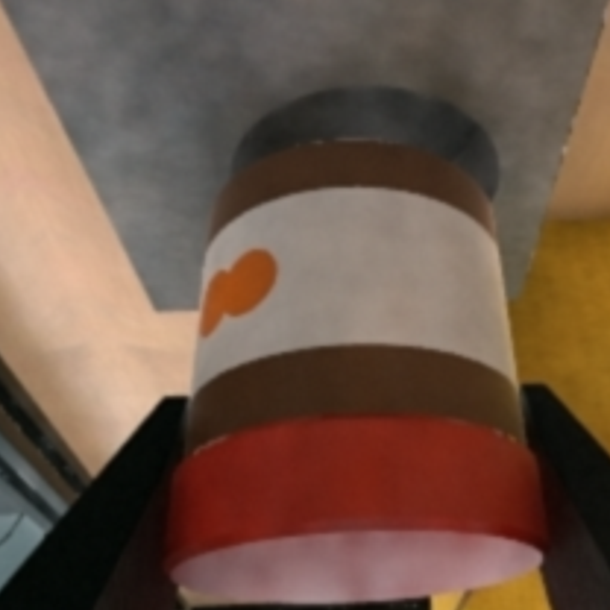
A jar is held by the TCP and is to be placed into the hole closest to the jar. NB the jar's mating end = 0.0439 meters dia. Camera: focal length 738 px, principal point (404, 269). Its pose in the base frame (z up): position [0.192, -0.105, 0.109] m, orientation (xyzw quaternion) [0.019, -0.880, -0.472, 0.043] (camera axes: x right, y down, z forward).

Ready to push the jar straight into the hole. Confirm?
No. Shift the jar 2.4 mm right and 2.0 mm away from the camera. Then slide it straight in.
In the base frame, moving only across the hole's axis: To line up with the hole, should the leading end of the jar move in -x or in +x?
-x
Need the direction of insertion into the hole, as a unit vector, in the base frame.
[0.00, 0.00, -1.00]
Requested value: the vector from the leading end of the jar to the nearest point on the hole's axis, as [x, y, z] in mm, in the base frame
[-2.5, 1.9, 0.0]
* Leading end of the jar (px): (353, 224)
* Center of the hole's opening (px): (366, 186)
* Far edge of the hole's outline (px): (368, 261)
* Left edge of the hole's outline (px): (231, 190)
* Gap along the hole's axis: 9.4 mm
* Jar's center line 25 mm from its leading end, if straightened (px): (356, 367)
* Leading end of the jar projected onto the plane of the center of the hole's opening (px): (351, 179)
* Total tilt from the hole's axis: 1.3 degrees
